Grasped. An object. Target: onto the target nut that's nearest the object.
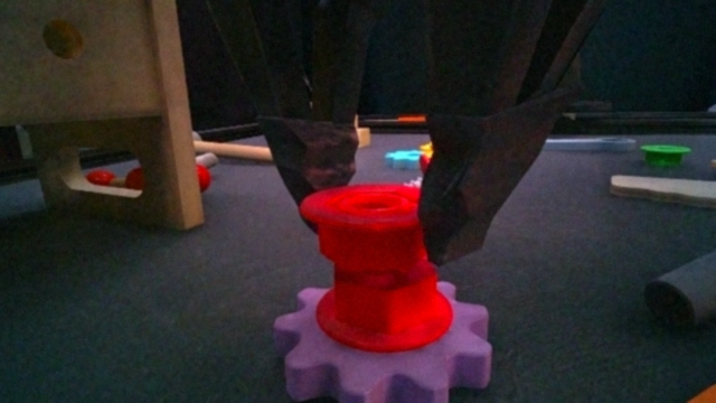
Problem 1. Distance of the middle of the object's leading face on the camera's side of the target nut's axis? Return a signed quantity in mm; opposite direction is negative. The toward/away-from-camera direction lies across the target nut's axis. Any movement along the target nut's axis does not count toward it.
1
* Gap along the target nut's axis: 4 mm
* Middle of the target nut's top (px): (383, 264)
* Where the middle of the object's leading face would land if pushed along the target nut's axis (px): (375, 266)
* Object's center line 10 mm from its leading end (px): (374, 210)
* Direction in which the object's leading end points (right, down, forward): [0.02, 0.97, 0.25]
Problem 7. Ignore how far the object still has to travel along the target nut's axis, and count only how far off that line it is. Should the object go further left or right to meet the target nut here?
right
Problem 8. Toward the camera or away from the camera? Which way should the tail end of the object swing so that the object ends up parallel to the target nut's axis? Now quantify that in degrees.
0°
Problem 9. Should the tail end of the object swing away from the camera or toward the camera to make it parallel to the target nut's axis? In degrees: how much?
0°
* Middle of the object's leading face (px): (375, 250)
